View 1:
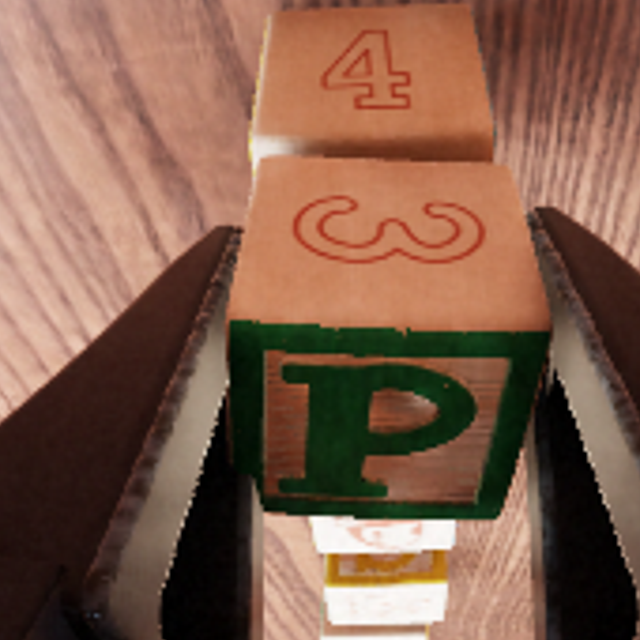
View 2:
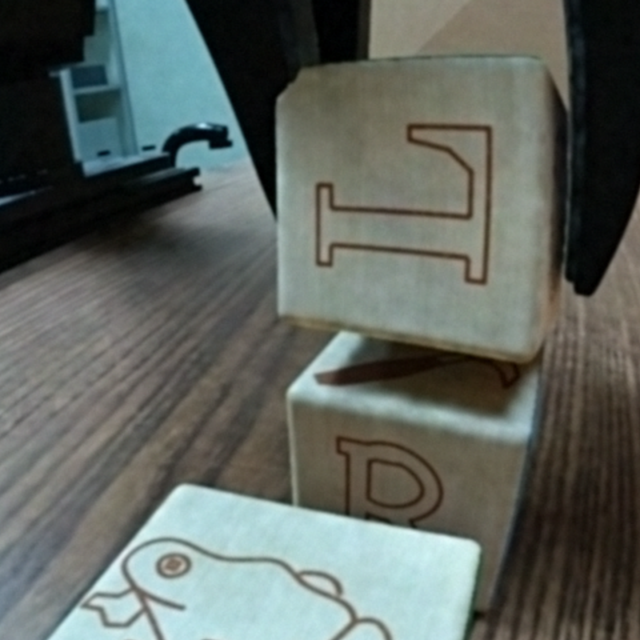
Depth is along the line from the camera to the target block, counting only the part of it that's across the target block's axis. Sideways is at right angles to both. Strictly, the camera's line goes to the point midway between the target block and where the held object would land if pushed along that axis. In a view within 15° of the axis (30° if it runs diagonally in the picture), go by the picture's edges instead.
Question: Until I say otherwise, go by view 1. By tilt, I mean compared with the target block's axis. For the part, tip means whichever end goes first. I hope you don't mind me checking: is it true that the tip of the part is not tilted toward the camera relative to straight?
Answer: Yes

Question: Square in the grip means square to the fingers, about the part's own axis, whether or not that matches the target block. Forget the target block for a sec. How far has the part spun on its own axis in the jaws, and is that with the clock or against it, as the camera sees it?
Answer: 6 degrees with the clock

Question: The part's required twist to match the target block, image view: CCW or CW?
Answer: CCW
